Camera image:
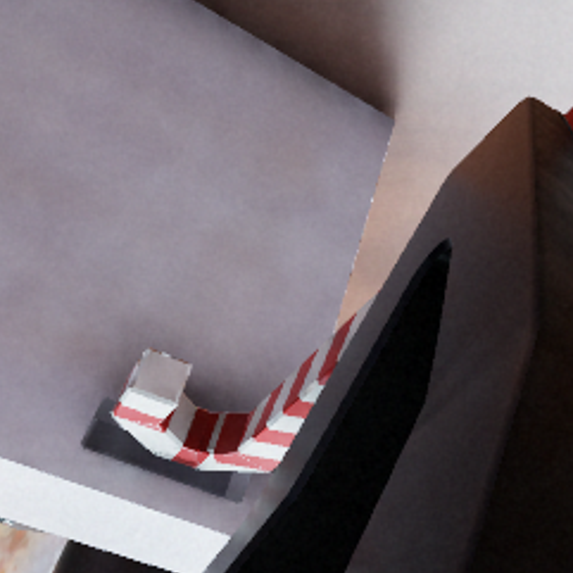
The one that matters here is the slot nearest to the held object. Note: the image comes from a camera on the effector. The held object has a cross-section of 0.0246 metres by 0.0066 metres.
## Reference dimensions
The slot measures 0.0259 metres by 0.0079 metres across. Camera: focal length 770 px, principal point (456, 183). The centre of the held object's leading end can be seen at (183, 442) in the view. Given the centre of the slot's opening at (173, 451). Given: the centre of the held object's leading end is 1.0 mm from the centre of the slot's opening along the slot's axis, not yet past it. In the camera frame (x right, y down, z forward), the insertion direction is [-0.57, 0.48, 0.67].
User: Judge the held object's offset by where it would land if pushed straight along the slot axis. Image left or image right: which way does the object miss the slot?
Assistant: Image right
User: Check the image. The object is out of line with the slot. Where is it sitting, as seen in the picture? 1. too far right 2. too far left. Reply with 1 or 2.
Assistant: 1
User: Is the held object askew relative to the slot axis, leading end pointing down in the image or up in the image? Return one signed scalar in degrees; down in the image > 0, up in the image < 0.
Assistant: +3
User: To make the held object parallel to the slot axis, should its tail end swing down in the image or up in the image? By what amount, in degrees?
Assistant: down, 3°
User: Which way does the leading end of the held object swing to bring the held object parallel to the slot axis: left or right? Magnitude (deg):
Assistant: left, 3°
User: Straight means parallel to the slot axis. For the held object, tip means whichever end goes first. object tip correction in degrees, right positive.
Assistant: -3
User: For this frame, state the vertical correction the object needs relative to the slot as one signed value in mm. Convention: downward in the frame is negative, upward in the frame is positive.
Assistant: -1 mm
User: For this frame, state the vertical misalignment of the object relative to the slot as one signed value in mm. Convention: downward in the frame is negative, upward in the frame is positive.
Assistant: +1 mm
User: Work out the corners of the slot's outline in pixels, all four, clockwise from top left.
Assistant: (103, 396), (257, 455), (241, 504), (79, 446)
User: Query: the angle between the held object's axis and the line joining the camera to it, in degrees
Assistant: 23°
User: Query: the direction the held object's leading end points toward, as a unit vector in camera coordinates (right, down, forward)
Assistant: [-0.53, 0.53, 0.66]
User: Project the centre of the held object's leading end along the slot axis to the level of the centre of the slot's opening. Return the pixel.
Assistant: (181, 443)
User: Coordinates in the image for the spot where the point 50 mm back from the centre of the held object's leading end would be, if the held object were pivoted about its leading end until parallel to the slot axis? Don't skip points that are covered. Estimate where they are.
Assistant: (333, 329)
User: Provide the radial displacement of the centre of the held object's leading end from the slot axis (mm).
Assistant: 2 mm
